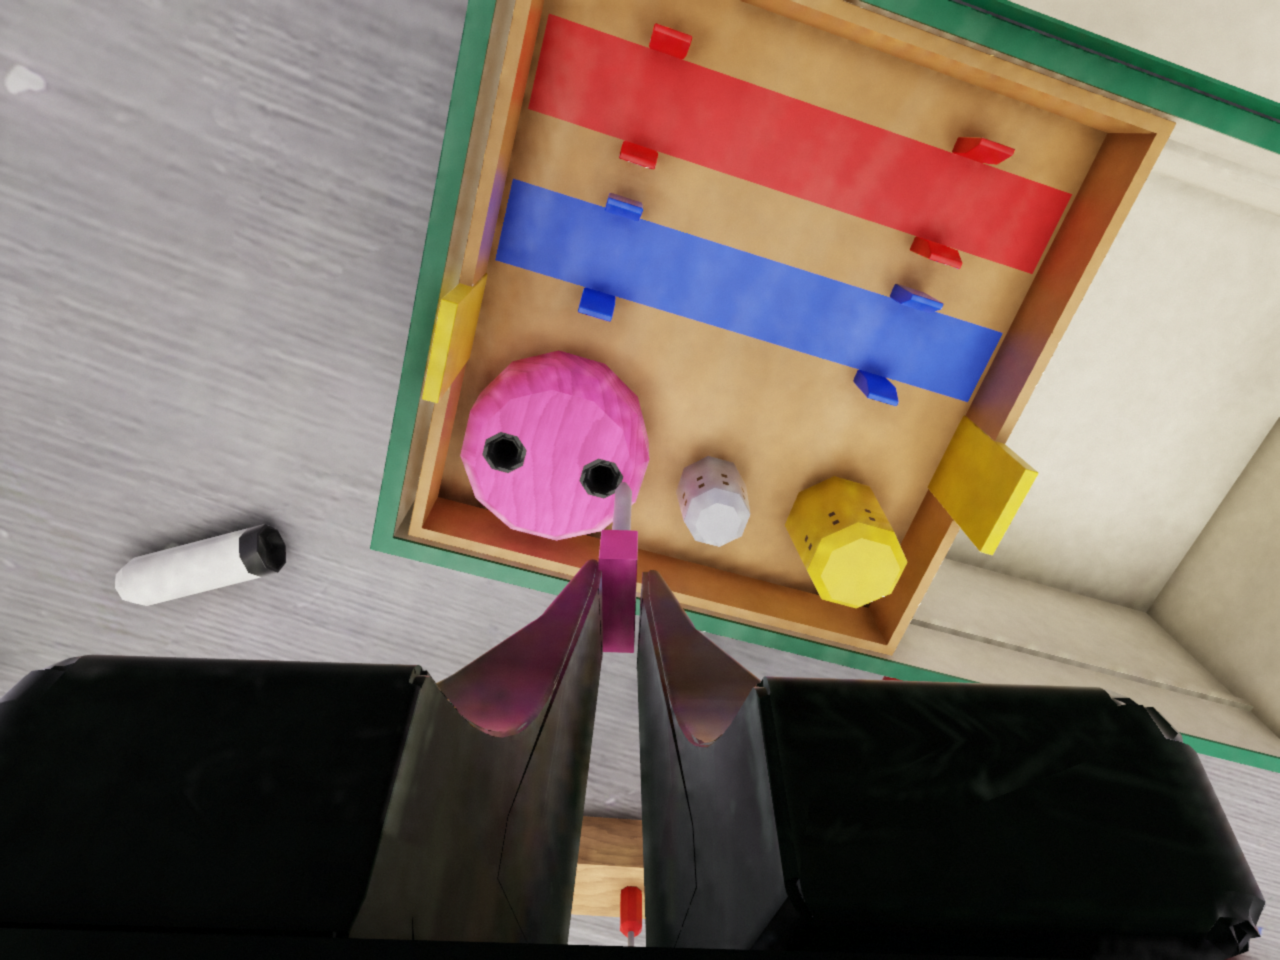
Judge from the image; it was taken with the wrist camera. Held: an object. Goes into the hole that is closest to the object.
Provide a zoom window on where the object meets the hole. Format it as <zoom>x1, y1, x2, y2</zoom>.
<zoom>570, 430, 700, 560</zoom>
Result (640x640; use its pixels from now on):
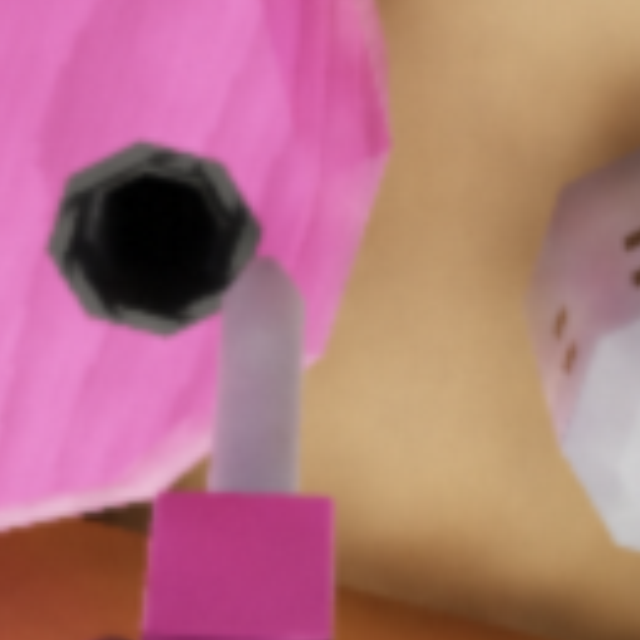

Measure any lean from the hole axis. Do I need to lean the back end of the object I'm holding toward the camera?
Yes.

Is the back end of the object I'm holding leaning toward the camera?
No.

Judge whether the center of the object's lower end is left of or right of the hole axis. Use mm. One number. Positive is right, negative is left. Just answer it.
5.5

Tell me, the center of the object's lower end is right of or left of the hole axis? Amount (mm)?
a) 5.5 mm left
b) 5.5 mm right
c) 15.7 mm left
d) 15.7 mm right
b
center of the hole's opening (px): [154, 240]
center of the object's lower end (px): [265, 268]
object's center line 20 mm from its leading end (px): [253, 484]
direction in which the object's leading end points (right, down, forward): [0.01, -0.47, 0.88]
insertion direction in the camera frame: [-0.01, -0.42, 0.91]
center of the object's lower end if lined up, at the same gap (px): [153, 256]
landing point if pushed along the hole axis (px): [266, 251]
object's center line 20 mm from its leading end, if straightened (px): [262, 459]
